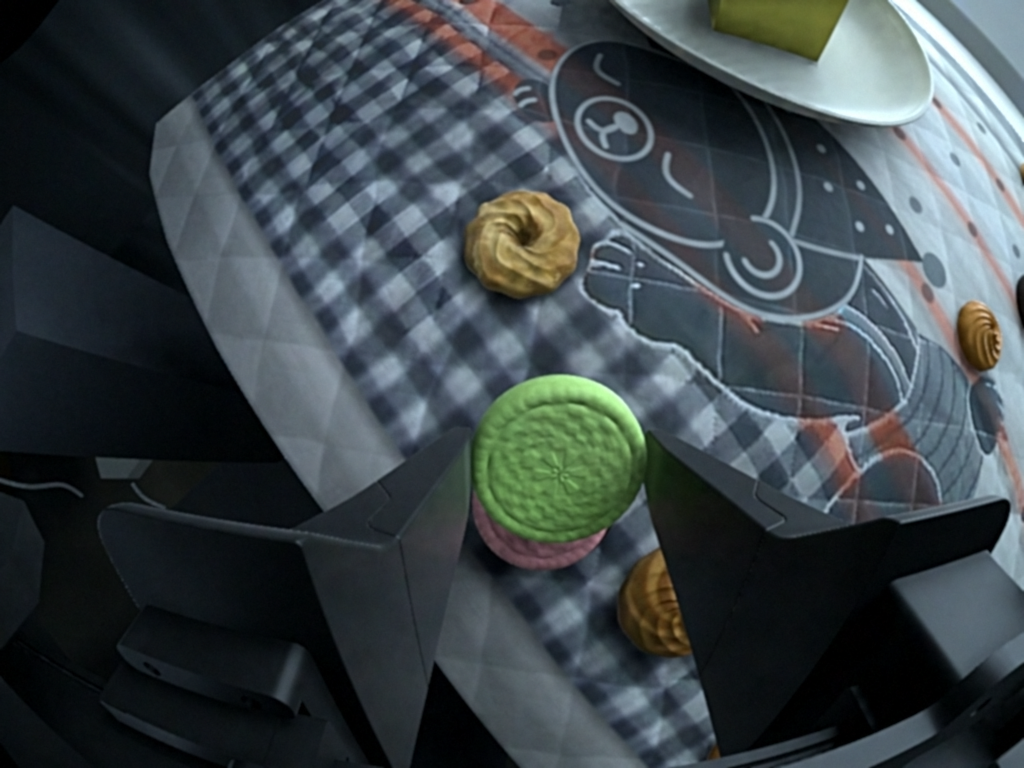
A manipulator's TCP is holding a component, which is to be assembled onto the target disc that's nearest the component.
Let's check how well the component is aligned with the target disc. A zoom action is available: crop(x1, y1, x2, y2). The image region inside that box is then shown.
crop(390, 200, 770, 580)
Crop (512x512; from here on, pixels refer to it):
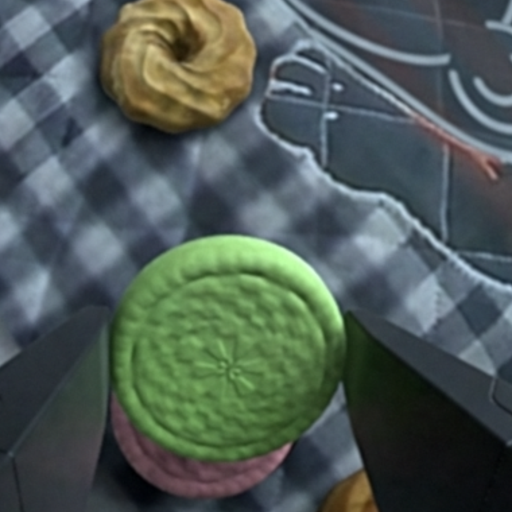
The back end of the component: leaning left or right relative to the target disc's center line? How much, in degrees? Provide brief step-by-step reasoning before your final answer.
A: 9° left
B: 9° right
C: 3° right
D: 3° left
Leading end at (224,343)
10 mm back along its center line: (229,368)
If it were straight, that would be at (226,342)
The difference has a component of 3.1 px right
At about 5.98 px/mm, that's 3.1 / 5.98 = 0.5 mm
Its back end leans asin(0.5 / 10) = 3° that way, so its leading end points left
So: C
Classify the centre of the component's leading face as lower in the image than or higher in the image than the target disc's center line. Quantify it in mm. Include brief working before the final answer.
Leading end at (224,343), target disc at (205,408)
Gap along the axis ≈ 13.4 mm
Pushed straight on, it lands at (222,343)
Its miss has a component of 65.3 px toward the top of the picture
Scale that way ≈ 4.9 px/mm
Offset = 65.3 / 4.9 = 13.3 mm
So: Higher, 13.3 mm
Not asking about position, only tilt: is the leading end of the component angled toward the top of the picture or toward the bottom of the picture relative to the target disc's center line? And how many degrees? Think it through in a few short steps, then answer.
Leading end at (224,343)
10 mm back along its center line: (229,368)
If it were straight, that would be at (226,342)
The difference has a component of 26.1 px toward the bottom of the picture
At about 5.97 px/mm, that's 26.1 / 5.97 = 4.4 mm
Its back end leans asin(4.4 / 10) = 26° that way, so its leading end points toward the top of the picture
So: Up, 26°
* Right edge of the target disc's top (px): (299,407)
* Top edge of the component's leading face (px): (228,233)
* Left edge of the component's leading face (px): (111,345)
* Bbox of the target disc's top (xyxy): [112, 315, 298, 499]
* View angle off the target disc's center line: 6°
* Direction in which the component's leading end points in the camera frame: [0.01, -0.29, 0.96]
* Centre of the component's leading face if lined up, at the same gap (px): (205,415)
